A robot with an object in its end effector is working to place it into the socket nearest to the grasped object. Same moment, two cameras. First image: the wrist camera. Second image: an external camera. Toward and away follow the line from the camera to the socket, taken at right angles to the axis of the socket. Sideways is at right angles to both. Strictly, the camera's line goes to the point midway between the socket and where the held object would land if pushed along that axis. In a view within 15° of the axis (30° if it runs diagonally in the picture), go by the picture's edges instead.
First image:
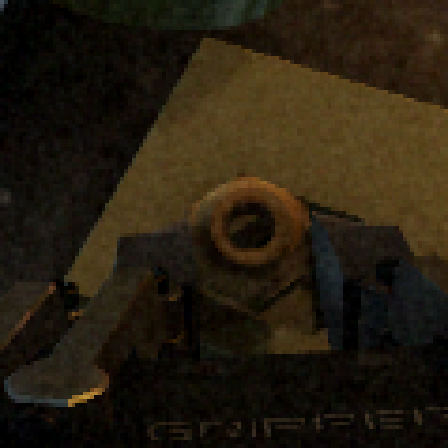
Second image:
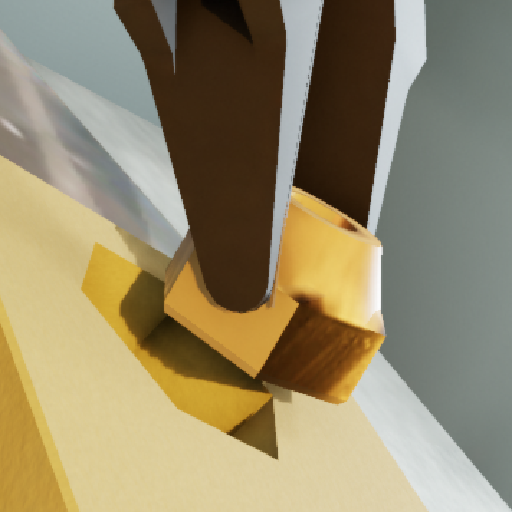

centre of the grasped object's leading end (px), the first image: (248, 252)
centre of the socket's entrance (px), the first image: (300, 263)
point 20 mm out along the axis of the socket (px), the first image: (299, 214)
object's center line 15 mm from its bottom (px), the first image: (250, 231)
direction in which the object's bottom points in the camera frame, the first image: [-0.02, 0.50, 0.86]
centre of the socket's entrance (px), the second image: (182, 345)
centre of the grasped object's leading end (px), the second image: (248, 340)
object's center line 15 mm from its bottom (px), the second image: (309, 235)
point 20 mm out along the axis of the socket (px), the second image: (300, 223)
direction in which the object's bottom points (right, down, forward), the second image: [-0.47, 0.87, 0.15]
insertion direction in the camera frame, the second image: [-0.65, 0.73, 0.21]
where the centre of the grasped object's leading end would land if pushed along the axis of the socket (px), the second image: (229, 359)
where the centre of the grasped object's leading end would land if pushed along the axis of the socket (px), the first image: (249, 260)
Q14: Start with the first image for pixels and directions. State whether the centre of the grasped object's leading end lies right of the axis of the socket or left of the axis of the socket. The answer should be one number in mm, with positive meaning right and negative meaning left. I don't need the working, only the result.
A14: -10.5
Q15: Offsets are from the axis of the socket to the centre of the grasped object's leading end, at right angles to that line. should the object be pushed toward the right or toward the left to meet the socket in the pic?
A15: toward the right
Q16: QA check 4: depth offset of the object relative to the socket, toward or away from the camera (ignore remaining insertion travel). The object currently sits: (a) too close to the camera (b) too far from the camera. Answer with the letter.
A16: b
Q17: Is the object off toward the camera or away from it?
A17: away
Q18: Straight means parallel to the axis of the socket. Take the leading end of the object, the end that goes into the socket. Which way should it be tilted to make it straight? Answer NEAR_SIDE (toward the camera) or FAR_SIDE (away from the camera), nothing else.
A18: NEAR_SIDE
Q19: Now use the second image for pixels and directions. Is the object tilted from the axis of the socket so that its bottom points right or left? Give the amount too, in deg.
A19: right, 13°
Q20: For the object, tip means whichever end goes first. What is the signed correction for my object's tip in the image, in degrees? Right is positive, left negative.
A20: -13°
